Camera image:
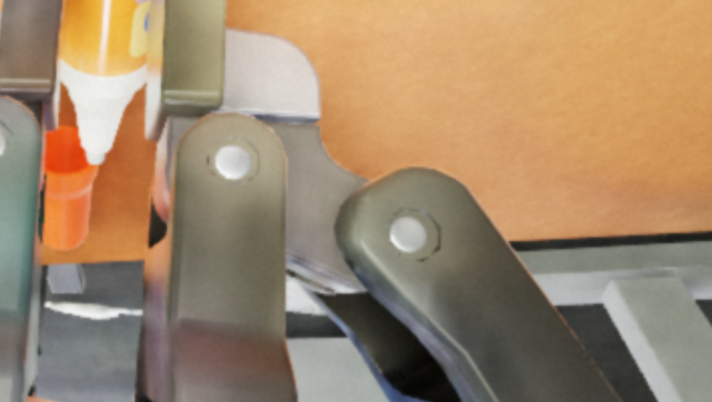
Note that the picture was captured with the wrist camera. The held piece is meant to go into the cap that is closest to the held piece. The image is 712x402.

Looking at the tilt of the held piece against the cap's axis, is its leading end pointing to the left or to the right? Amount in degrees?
Left, 1°
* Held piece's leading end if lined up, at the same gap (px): (64,136)
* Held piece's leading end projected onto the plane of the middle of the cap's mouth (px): (94,174)
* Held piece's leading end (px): (95,160)
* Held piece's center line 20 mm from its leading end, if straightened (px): (100,84)
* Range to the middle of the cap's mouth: 14.7 cm
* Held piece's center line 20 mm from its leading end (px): (101,84)
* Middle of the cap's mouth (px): (64,150)
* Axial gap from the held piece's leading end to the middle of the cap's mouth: 4.1 mm
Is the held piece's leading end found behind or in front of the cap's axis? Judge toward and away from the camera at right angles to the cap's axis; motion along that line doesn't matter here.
In front
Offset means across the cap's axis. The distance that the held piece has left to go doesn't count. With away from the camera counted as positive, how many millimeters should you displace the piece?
6.1 mm
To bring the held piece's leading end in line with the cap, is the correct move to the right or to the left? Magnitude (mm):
Left, 6.2 mm
